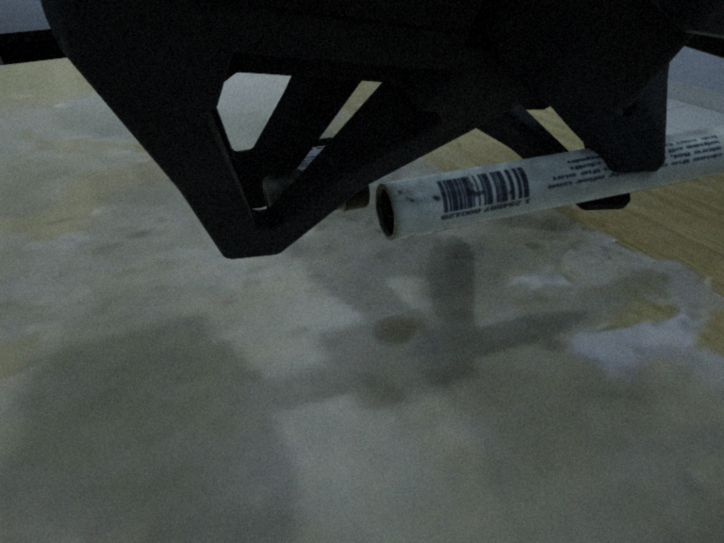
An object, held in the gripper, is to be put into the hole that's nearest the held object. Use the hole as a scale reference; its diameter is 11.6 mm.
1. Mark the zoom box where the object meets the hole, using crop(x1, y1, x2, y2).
crop(190, 60, 410, 280)
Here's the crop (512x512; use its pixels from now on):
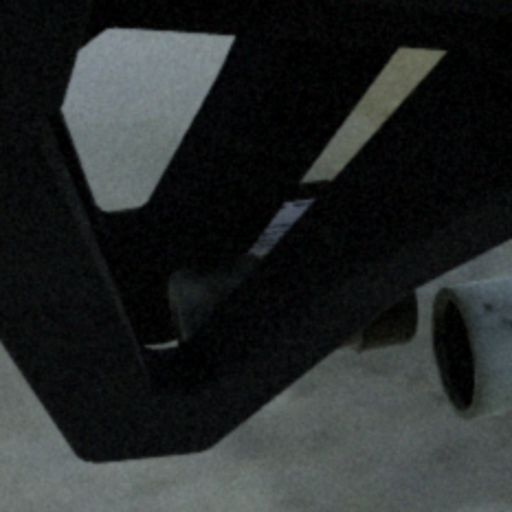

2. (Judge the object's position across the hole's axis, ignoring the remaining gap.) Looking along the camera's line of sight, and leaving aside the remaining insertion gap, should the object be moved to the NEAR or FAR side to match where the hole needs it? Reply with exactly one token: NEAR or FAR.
NEAR

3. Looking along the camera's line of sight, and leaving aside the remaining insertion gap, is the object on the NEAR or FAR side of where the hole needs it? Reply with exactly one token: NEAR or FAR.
FAR

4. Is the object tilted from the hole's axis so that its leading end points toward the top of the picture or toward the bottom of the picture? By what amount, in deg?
1 degree up

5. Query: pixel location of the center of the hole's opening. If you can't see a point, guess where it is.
[453, 354]

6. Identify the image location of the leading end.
[401, 291]

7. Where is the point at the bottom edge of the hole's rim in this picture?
[462, 410]

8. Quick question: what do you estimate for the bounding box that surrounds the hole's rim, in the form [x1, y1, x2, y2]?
[434, 298, 474, 410]

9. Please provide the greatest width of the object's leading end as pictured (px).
106

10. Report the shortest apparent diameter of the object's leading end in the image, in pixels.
30

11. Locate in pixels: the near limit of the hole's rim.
[471, 353]

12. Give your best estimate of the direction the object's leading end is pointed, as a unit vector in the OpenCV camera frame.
[0.94, -0.23, 0.25]

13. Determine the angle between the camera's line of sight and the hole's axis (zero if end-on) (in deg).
72

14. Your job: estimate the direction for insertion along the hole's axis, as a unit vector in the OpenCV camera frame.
[0.95, -0.20, 0.24]

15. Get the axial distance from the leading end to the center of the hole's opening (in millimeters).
3

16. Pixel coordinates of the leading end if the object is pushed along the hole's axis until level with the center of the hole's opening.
[425, 287]
